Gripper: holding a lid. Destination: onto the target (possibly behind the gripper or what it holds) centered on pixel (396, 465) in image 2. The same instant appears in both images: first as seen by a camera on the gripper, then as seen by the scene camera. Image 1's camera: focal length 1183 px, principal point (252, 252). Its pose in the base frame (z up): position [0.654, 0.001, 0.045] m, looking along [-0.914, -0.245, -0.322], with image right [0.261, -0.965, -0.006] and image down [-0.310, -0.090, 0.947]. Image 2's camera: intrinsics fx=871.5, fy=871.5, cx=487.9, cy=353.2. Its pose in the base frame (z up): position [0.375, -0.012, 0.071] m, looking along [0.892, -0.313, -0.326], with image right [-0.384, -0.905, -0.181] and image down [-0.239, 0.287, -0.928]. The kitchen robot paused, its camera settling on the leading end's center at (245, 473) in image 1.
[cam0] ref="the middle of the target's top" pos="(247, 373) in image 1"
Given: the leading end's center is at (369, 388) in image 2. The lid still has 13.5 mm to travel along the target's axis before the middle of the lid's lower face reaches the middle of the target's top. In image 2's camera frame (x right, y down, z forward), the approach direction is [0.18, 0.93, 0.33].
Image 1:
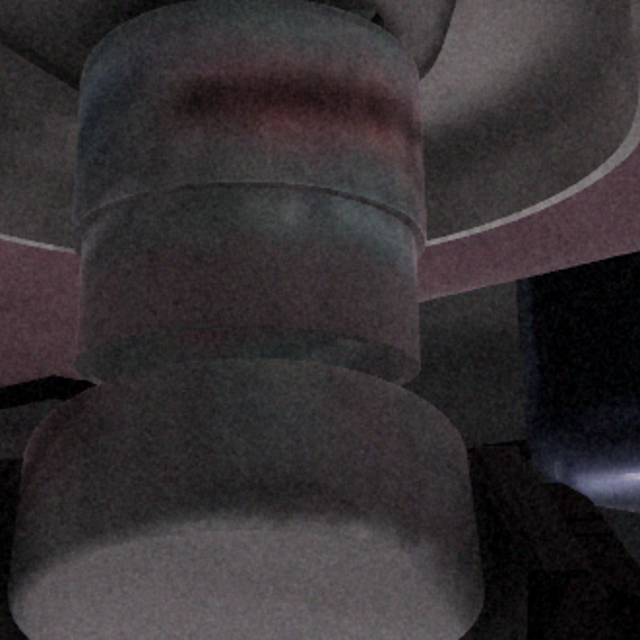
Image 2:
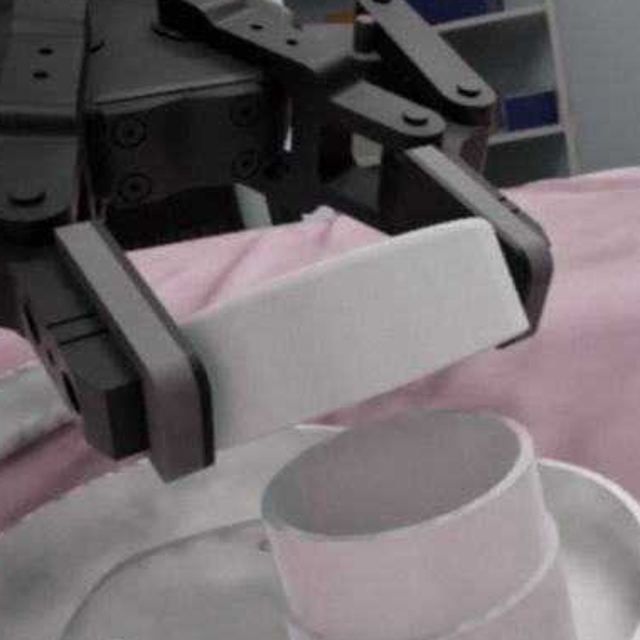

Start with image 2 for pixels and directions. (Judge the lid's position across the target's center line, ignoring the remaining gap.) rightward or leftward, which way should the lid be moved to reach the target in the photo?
rightward

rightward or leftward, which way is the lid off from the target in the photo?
leftward

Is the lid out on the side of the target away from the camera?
Yes

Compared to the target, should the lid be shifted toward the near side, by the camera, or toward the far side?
Toward the near side, 2.2 mm.

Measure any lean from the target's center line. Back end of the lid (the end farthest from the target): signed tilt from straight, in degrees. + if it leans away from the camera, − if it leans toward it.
17°

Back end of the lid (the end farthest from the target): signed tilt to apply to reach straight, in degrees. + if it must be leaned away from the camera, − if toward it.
-17°

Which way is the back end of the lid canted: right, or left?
It's canted left.
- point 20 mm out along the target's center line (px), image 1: (246, 527)
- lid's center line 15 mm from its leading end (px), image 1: (246, 587)
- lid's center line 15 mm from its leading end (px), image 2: (336, 301)
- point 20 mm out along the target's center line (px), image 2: (369, 353)
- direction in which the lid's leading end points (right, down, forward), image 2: [0.35, 0.93, 0.06]
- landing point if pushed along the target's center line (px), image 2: (388, 462)
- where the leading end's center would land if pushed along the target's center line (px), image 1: (246, 368)

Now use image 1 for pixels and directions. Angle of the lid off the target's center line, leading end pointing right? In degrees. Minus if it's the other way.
-1
